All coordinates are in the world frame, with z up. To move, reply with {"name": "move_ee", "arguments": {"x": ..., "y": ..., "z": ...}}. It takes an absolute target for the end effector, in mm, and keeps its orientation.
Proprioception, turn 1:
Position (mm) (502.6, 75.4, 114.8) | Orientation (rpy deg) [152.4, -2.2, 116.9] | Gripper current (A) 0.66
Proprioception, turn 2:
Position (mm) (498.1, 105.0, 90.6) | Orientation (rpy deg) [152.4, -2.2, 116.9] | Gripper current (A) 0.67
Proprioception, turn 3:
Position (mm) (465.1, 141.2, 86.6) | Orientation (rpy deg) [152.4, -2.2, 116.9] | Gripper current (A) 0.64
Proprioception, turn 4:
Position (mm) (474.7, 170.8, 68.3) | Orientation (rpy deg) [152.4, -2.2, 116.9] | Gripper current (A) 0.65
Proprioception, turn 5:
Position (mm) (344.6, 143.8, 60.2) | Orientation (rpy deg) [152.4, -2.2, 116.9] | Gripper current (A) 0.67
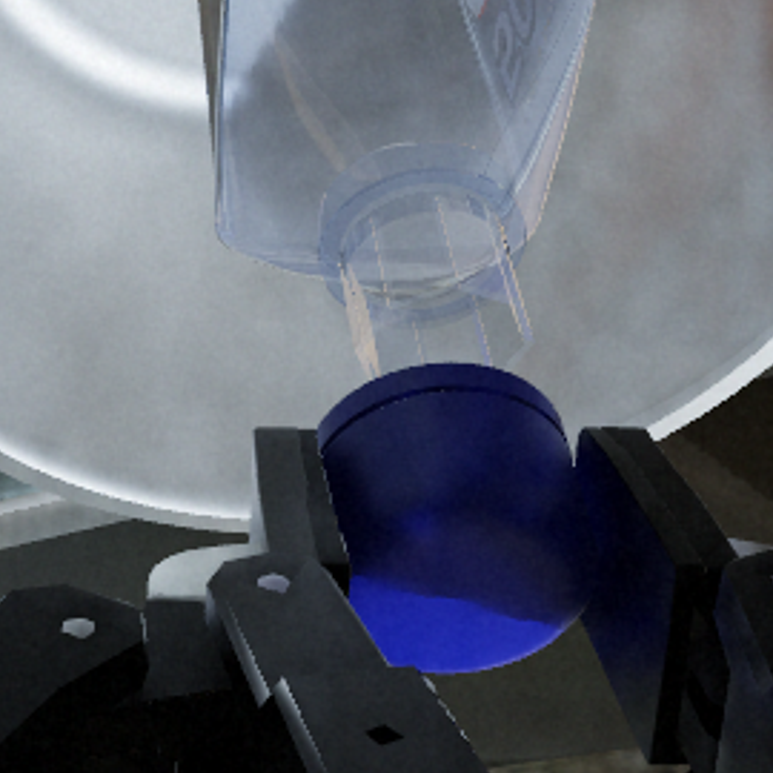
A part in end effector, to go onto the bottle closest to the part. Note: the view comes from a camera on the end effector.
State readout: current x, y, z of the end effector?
(344.6, 143.8, 60.2)
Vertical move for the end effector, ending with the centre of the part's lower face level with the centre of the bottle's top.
{"name": "move_ee", "arguments": {"x": 344.6, "y": 143.8, "z": 28.1}}
